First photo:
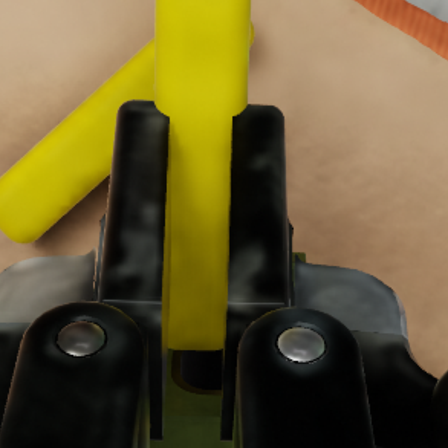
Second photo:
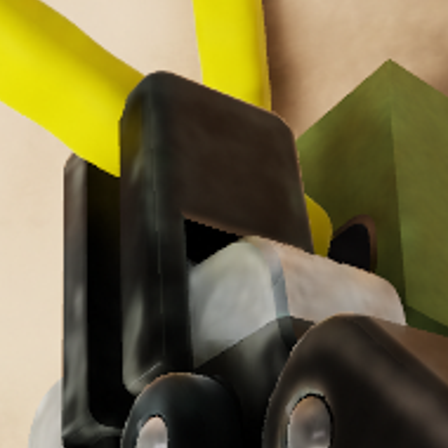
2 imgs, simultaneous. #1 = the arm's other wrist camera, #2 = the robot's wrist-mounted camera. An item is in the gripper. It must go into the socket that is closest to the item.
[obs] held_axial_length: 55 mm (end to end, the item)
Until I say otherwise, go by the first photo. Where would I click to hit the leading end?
(195, 344)

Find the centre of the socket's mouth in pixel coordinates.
(227, 365)

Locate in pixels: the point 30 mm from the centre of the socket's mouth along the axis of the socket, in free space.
(235, 153)

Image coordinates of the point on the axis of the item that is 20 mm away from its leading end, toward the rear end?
(198, 197)

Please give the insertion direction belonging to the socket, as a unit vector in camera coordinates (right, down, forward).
[-0.04, 0.87, 0.48]

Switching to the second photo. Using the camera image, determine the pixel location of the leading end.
(313, 259)

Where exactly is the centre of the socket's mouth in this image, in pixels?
(337, 271)

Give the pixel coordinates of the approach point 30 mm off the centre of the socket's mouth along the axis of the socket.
(131, 162)

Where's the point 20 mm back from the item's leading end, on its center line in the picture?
(190, 171)

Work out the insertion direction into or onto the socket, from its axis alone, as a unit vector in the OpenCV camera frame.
[0.79, 0.48, 0.39]

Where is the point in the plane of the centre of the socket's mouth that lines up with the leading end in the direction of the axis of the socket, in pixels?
(315, 261)

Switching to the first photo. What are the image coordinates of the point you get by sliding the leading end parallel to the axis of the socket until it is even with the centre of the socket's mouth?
(194, 346)

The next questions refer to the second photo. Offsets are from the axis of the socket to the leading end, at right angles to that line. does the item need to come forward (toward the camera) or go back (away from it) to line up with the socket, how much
forward, 6.0 mm

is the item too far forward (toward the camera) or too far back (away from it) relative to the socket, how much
too far back, 6.0 mm

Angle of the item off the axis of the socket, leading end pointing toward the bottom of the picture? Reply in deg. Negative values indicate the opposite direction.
7

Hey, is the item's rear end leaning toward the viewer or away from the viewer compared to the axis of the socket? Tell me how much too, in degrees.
7 degrees away

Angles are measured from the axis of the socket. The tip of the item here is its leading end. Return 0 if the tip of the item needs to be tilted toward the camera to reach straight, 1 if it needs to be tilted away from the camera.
1
